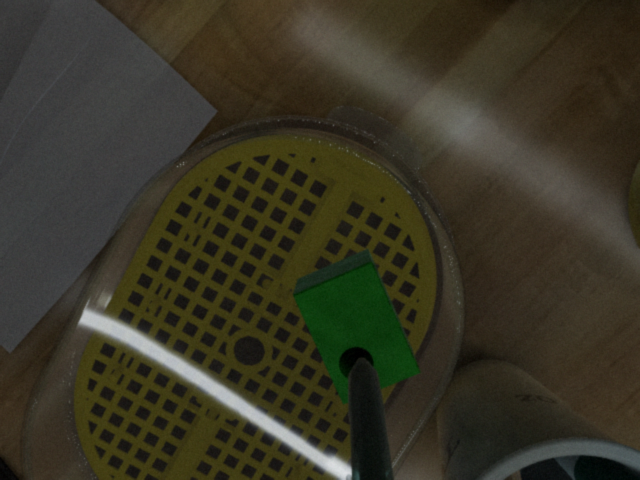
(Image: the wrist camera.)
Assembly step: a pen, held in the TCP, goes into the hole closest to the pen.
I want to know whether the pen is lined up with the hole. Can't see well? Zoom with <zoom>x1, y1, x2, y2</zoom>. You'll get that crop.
<zoom>320, 320, 420, 420</zoom>
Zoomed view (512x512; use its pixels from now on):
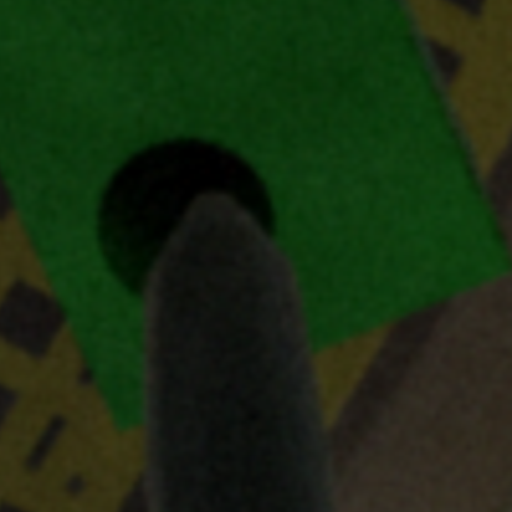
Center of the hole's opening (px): (185,224)
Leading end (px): (214,209)
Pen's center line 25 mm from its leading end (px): (225,336)
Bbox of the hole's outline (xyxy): [97, 139, 274, 309]
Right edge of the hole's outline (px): (274,217)
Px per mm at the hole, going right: 13.2
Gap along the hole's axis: 6 mm
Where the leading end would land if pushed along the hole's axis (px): (211,180)
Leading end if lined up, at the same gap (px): (187,253)
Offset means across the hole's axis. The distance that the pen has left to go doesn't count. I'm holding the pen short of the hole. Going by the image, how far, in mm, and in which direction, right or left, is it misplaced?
2 mm, right
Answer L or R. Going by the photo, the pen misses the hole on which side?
R
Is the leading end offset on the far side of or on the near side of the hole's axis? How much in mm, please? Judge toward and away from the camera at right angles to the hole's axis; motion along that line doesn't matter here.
3 mm to the near side
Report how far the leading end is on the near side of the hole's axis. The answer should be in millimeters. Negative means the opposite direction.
3
